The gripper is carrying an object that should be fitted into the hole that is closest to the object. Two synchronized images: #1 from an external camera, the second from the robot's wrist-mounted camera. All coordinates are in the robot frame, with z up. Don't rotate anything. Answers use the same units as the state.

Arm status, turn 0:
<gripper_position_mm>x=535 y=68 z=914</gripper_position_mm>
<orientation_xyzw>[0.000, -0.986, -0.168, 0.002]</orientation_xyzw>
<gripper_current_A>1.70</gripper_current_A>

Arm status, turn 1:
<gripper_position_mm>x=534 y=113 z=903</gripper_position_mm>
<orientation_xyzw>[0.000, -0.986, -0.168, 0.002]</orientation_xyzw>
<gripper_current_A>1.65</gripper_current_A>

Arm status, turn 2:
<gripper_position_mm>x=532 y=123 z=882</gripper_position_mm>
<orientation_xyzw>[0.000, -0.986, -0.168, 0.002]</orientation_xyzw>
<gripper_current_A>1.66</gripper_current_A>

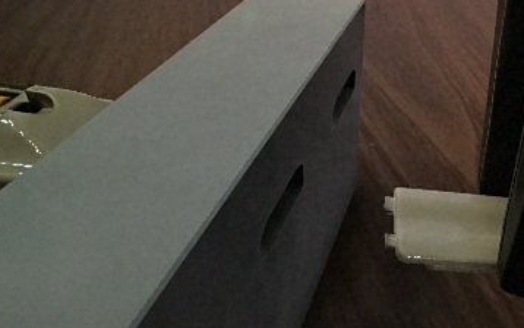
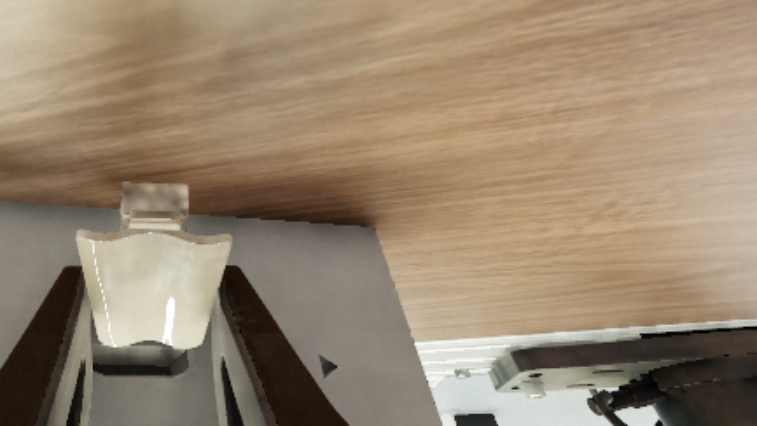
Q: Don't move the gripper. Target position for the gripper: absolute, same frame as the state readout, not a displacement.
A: x=532 y=123 z=882
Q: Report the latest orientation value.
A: [0.000, -0.986, -0.168, 0.002]
